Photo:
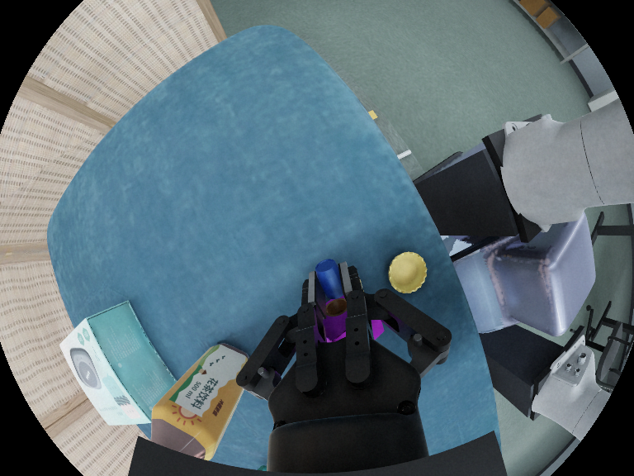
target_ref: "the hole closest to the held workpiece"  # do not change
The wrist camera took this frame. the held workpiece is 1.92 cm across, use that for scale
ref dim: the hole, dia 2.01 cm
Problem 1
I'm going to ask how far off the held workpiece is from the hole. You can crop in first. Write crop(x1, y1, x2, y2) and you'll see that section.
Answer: crop(280, 250, 380, 350)
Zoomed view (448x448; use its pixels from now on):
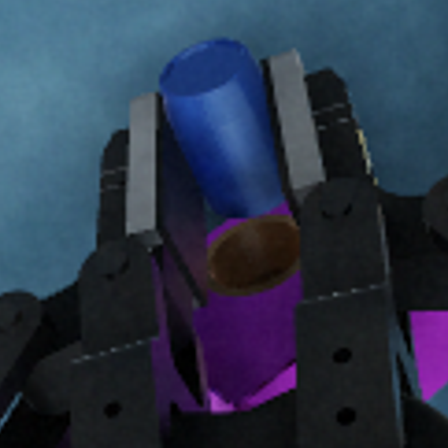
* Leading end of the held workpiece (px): (253, 184)
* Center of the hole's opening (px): (255, 253)
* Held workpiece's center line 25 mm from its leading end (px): (210, 83)
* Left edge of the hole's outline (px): (210, 273)
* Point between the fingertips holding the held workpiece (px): (232, 132)
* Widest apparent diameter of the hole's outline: 99 px
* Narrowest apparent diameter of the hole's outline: 59 px
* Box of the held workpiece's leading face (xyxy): [206, 150, 302, 220]
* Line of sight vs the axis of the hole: 52.7°
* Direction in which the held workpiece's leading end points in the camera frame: [0.35, 0.84, 0.42]
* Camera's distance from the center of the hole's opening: 21.3 cm
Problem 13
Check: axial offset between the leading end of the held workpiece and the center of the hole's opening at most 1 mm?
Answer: No
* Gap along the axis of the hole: 19 mm
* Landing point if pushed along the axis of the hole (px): (283, 255)
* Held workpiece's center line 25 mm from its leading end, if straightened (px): (208, 77)
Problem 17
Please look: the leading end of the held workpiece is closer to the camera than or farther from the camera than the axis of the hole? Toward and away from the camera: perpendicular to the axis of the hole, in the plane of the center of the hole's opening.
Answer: Closer
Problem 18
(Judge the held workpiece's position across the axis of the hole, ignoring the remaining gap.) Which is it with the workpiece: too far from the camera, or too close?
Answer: Too close to the camera, 4 mm.
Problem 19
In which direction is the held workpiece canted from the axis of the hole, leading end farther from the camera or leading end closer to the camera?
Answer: Farther
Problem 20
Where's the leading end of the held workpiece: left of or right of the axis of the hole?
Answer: Right
